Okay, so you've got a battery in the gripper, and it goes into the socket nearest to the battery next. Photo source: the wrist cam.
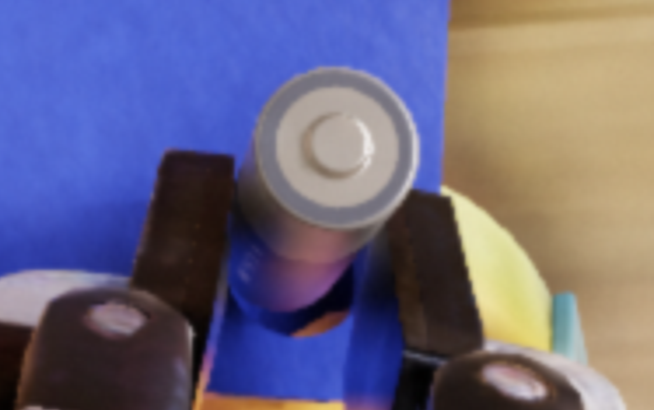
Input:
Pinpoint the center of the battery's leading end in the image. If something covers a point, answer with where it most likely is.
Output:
[279, 247]
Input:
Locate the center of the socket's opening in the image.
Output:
[298, 263]
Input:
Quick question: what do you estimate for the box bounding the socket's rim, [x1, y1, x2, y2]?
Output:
[226, 192, 369, 336]
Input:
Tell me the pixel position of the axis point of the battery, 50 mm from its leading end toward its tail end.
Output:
[337, 144]
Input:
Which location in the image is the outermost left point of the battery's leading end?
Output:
[215, 246]
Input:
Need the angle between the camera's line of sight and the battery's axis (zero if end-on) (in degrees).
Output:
11°
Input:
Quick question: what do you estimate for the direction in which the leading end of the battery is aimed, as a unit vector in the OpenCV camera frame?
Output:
[-0.08, 0.29, 0.95]
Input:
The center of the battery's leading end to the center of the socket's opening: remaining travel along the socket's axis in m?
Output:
Unclear from nearly end-on: about 0.0000 to 0.0120 m. A look from the side would settle it.
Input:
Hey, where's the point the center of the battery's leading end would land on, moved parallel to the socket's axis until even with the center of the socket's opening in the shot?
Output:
[278, 249]
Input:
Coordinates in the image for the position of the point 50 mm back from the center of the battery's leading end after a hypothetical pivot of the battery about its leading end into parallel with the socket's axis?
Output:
[335, 148]
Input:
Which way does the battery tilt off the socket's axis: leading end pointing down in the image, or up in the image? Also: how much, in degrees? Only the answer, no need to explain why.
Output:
0°
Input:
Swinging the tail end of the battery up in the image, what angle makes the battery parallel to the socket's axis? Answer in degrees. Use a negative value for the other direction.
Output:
0
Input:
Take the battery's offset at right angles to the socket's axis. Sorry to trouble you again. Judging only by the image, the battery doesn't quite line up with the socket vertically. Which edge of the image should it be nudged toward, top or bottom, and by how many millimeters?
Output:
Bottom, 1.5 mm
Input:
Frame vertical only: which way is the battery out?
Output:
Toward the top
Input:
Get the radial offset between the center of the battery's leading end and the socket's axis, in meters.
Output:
0.0027 m
